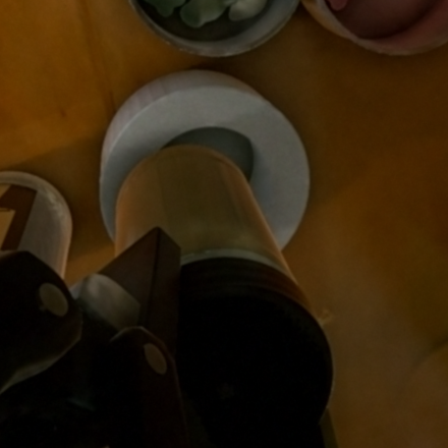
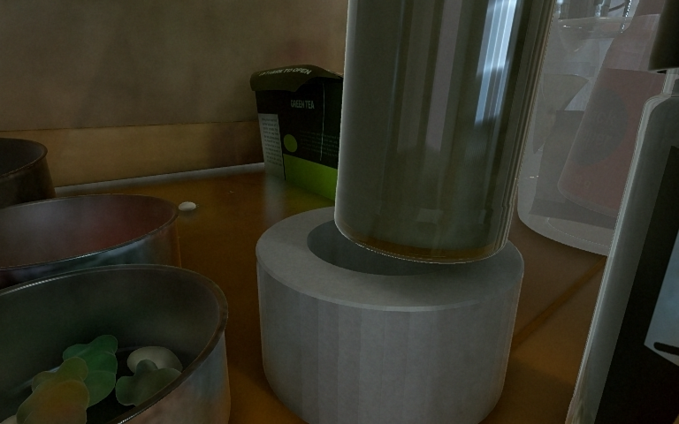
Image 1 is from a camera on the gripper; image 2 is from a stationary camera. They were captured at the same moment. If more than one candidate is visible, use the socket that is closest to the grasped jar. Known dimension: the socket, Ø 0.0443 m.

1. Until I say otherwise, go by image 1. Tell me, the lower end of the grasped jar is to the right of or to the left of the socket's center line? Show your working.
Leading end at (184, 206), socket at (209, 190)
Gap along the axis ≈ 4.8 mm
Pushed straight in, it lands at (182, 201)
Its miss has a component of 28.3 px left
Scale that way ≈ 3.0 px/mm
Offset = 28.3 / 3.0 = 9.4 mm
So: left
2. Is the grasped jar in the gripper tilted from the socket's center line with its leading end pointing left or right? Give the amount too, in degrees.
2 degrees right
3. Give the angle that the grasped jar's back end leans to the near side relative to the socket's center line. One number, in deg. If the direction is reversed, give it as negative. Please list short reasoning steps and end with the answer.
Leading end at (184, 206)
50 mm back along its center line: (201, 285)
If it were straight, that would be at (206, 277)
The difference has a component of 6.5 px to the far side
At about 3.58 px/mm, that's 6.5 / 3.58 = 1.8 mm
Its back end leans asin(1.8 / 50) = 2° that way, so its leading end points to the near side
So: -2
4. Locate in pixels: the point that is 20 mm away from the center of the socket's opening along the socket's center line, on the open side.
(218, 211)
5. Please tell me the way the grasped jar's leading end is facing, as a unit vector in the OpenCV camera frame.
[-0.21, -0.23, 0.95]
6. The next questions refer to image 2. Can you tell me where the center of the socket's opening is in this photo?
(385, 239)
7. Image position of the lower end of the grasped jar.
(416, 230)
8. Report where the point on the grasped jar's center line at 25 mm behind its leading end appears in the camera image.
(429, 134)
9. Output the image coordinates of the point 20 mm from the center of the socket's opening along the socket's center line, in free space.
(388, 169)
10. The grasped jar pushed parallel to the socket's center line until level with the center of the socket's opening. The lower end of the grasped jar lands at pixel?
(415, 247)
